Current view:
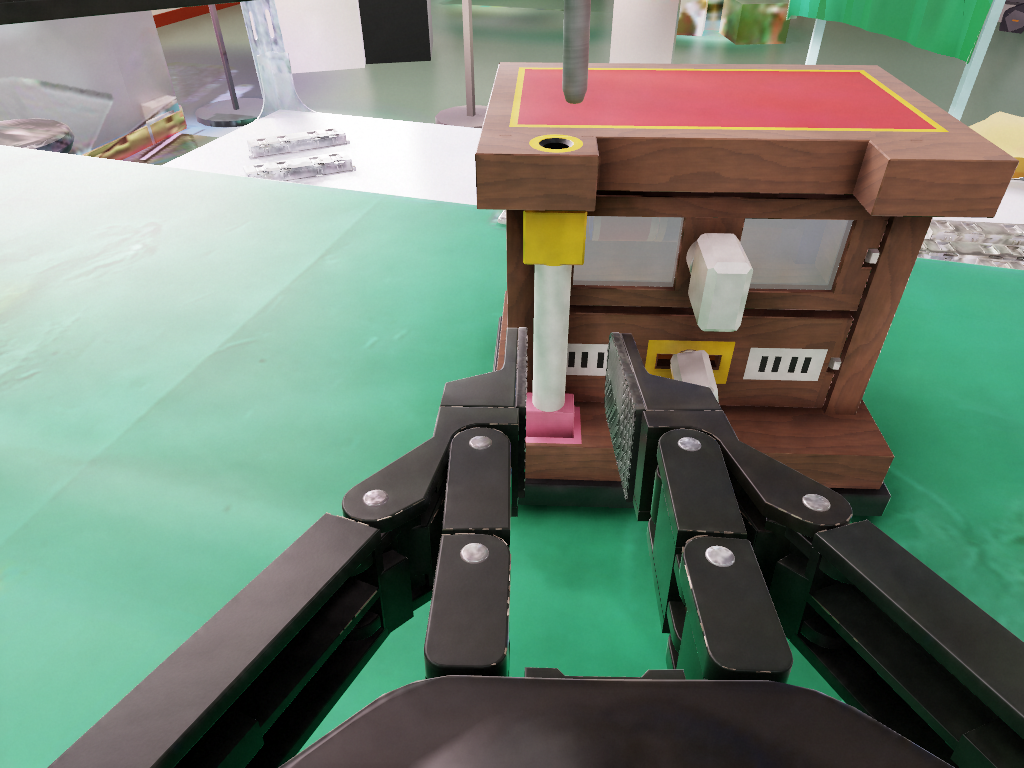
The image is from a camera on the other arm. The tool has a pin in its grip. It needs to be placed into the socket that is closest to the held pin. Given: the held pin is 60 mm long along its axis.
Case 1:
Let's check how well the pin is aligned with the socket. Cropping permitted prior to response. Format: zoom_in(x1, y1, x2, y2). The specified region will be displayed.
zoom_in(490, 0, 700, 210)
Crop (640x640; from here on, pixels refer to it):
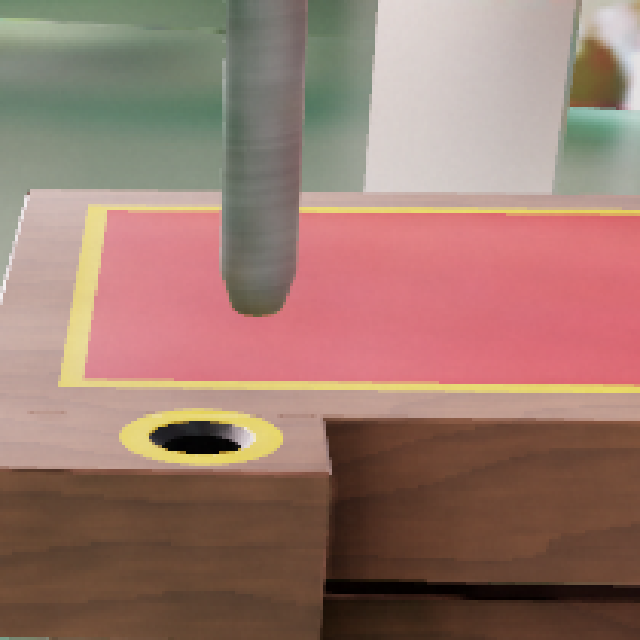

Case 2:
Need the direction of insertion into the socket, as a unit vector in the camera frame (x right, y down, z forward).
[0.00, 0.79, 0.61]

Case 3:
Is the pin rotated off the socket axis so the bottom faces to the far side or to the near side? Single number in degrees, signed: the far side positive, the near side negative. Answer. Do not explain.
1

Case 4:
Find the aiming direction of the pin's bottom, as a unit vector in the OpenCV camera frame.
[0.03, 0.78, 0.62]

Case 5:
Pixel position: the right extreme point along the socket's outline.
(247, 437)

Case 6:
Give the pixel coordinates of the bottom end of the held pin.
(257, 310)

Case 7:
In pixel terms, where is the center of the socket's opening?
(201, 436)

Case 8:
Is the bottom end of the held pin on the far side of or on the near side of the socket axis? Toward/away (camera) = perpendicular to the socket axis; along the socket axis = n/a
far side

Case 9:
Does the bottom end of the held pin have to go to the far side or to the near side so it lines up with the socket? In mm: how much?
5.7 mm to the near side

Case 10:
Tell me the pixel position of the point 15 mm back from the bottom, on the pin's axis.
(263, 101)

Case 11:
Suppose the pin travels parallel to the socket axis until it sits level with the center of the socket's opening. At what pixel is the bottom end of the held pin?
(252, 414)
